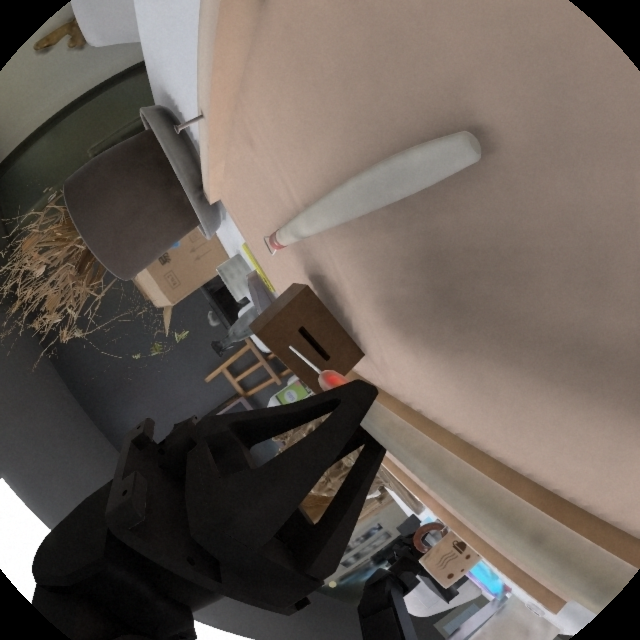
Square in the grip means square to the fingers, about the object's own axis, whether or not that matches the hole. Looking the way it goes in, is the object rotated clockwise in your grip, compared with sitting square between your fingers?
No

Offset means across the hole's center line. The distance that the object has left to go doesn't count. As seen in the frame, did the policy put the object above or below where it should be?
Below

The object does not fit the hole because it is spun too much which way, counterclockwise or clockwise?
counterclockwise

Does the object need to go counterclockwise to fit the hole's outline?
No

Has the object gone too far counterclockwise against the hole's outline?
Yes

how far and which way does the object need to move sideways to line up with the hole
9.3 mm right

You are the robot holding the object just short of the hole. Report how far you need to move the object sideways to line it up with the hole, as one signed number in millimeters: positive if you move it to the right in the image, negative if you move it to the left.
+9.3 mm
